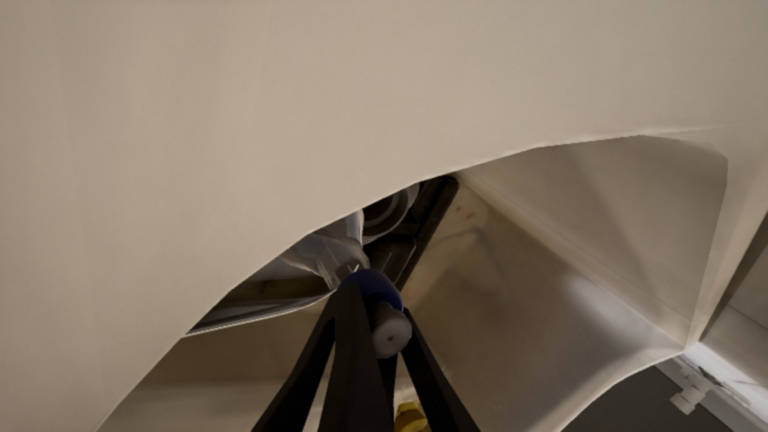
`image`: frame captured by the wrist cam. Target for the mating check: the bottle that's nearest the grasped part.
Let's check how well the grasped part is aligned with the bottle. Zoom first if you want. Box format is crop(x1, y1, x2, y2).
crop(290, 240, 470, 420)
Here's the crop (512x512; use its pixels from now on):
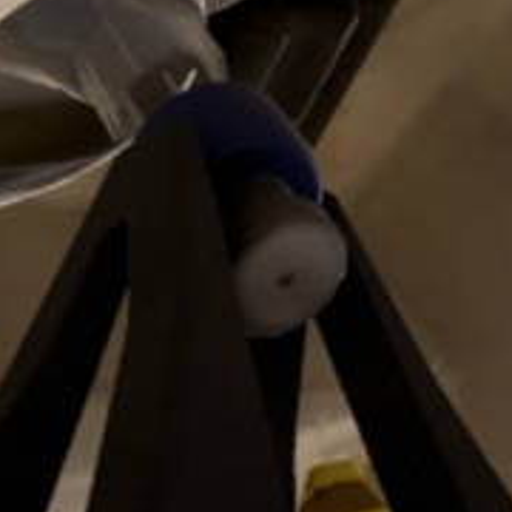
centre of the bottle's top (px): (170, 98)
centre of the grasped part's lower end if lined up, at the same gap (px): (193, 134)
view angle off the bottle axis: 53°
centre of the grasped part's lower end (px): (209, 158)
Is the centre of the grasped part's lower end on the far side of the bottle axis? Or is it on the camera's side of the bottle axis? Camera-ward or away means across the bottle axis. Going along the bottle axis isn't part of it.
far side
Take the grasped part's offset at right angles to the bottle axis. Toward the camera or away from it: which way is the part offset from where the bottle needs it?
Away
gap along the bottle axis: 7.9 mm
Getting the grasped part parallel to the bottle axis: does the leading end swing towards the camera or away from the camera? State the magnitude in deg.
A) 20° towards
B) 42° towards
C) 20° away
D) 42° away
A
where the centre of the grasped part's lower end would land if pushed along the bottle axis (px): (186, 123)
